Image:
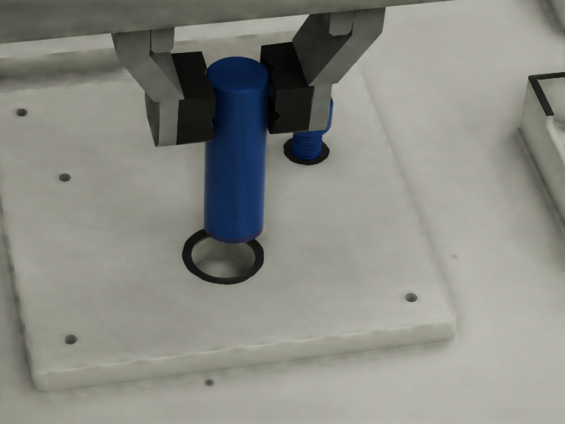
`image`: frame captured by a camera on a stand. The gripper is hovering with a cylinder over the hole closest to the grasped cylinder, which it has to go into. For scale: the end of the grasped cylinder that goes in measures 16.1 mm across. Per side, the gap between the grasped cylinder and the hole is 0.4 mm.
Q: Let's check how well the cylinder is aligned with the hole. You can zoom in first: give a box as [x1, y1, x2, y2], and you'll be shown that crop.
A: [10, 0, 360, 350]
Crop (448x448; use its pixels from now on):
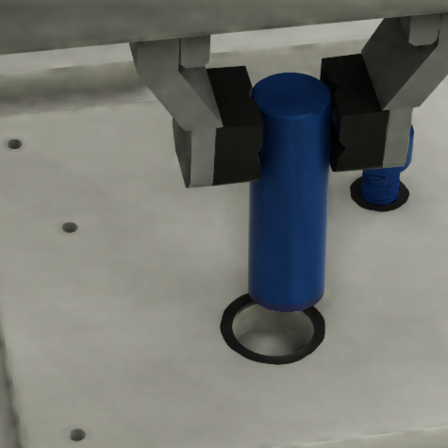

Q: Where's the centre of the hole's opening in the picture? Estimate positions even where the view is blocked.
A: (273, 327)

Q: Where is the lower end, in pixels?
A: (286, 289)

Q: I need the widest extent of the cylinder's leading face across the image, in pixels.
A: 77

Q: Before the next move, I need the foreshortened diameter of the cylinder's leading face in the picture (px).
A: 48

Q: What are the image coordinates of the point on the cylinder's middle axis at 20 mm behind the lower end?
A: (287, 213)

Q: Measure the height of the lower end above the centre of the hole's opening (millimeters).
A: 5.8

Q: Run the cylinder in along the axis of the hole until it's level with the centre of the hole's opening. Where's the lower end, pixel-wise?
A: (285, 310)

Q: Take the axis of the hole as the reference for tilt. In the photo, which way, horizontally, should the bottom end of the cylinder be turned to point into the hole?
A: Left

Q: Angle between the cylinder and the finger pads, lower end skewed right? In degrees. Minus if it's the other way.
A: 1

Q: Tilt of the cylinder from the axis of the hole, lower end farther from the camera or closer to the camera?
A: Closer

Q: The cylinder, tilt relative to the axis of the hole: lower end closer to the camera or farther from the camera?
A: Closer

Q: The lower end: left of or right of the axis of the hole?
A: Right

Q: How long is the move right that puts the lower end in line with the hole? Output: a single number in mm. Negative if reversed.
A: -2.2

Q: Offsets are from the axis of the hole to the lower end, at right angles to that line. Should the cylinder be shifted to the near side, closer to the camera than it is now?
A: Yes

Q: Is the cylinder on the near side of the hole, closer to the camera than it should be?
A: No
